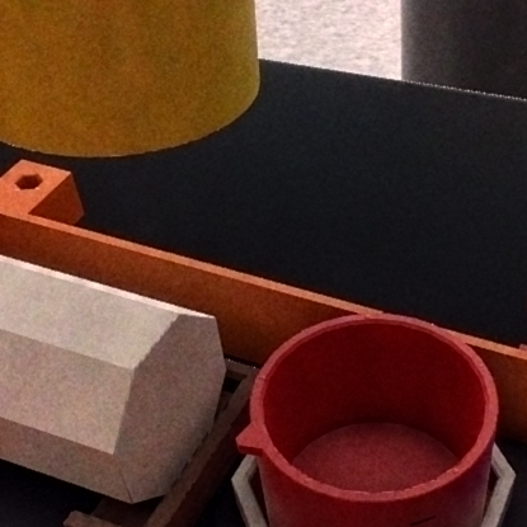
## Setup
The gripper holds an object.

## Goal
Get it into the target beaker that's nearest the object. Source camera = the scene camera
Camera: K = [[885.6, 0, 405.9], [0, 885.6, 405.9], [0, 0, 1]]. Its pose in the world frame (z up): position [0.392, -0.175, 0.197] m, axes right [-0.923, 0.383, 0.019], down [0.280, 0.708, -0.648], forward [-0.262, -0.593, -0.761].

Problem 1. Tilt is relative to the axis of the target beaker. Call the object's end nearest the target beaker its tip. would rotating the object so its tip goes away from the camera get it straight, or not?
yes
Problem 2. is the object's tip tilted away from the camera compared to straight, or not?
no
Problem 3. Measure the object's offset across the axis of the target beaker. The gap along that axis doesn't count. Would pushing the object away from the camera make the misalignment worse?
Yes
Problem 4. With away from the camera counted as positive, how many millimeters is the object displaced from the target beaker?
13 mm
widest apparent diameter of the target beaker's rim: 226 px
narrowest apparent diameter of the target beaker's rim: 171 px
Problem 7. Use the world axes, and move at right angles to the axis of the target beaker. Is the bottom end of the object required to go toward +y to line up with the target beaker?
yes
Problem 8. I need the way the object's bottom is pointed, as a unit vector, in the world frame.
[0.06, 0.05, -1.00]
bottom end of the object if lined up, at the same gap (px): (371, 105)
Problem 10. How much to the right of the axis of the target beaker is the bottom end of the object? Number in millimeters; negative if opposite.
-41
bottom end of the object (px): (113, 83)
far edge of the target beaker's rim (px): (357, 320)
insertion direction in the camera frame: [-0.02, 0.65, 0.76]
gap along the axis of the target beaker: 73 mm
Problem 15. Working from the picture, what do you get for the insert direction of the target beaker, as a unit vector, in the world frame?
[0.00, 0.00, -1.00]
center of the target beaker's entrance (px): (374, 398)
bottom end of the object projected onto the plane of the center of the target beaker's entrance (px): (187, 378)
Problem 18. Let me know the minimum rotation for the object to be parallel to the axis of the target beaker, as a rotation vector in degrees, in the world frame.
[-3, 4, 0]
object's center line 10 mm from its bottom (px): (102, 22)
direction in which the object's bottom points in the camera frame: [-0.06, 0.70, 0.72]
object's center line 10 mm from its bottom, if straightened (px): (99, 24)
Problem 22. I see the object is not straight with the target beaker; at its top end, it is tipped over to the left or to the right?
It is tipped to the right.
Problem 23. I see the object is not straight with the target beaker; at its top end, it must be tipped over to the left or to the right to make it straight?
It must be tipped to the left.
